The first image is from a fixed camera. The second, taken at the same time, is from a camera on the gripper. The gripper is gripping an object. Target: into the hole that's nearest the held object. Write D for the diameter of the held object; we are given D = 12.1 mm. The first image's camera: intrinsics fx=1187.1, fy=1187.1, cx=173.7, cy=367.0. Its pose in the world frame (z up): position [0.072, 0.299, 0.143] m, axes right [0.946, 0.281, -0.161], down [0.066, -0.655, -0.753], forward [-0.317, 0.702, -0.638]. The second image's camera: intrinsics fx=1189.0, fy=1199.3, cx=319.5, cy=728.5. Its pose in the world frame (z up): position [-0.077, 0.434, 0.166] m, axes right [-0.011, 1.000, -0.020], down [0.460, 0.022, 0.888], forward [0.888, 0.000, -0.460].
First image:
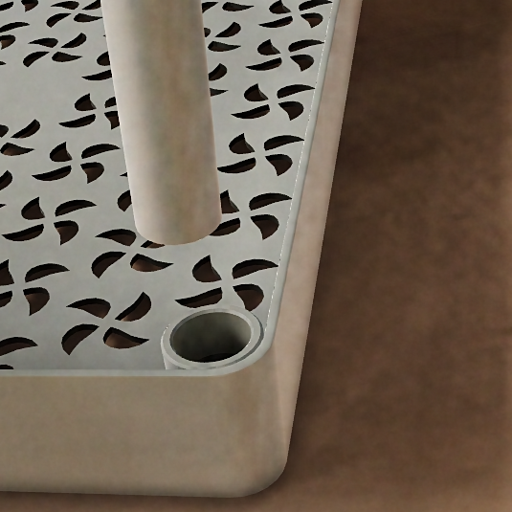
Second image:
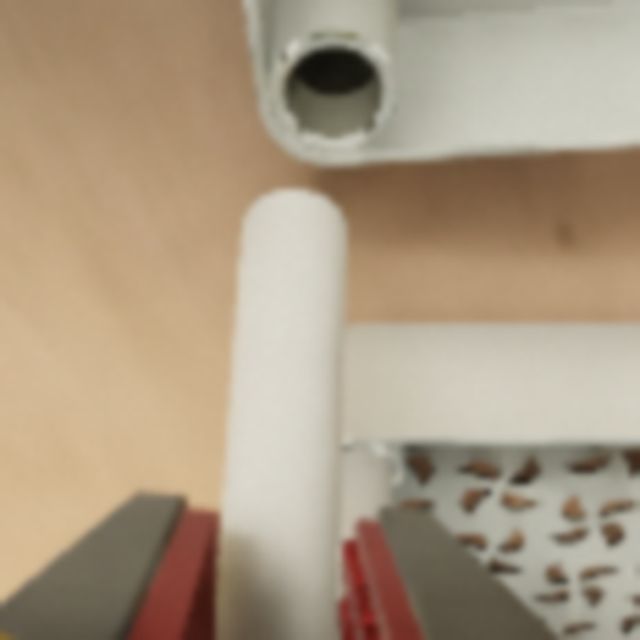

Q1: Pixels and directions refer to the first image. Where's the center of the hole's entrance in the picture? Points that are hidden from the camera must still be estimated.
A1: x=211, y=335
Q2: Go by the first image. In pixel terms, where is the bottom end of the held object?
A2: x=178, y=220
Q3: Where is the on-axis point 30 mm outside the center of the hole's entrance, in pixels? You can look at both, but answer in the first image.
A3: x=181, y=169
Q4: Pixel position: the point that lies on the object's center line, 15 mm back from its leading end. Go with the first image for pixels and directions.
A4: x=166, y=127
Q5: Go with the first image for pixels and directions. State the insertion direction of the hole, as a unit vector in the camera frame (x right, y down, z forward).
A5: [0.16, 0.75, 0.64]
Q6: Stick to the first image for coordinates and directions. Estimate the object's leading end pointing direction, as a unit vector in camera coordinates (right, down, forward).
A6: [0.11, 0.74, 0.66]
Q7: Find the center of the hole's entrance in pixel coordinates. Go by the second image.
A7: x=333, y=96
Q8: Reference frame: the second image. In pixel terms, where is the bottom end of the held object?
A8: x=295, y=230
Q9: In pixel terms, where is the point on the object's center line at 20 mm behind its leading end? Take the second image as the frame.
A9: x=288, y=368
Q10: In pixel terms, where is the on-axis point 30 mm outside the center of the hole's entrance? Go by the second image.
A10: x=330, y=267
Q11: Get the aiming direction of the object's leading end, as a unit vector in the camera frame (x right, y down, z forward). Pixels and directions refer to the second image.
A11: [0.03, -0.91, 0.41]
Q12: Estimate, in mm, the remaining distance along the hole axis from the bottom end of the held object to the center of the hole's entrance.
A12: 24.2 mm
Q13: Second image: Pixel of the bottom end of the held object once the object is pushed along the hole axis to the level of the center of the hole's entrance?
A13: x=300, y=95
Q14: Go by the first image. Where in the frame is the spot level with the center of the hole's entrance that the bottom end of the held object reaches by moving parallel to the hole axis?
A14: x=203, y=352
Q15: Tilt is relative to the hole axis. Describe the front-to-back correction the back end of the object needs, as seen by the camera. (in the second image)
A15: Leaning toward the camera
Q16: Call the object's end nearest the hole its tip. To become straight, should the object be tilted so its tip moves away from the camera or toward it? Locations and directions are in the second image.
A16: It should be tilted so its tip moves away from the camera.
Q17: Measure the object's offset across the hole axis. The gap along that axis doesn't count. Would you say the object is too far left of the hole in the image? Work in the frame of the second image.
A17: Yes
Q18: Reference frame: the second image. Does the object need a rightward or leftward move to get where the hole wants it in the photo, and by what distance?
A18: Rightward, 4.2 mm
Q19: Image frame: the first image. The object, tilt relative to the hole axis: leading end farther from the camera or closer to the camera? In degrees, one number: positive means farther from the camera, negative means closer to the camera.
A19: 2
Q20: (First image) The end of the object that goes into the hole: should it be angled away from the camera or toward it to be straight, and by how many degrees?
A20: Toward the camera, 2°
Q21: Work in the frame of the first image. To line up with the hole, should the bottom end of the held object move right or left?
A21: Right
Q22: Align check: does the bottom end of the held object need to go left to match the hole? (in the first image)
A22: No
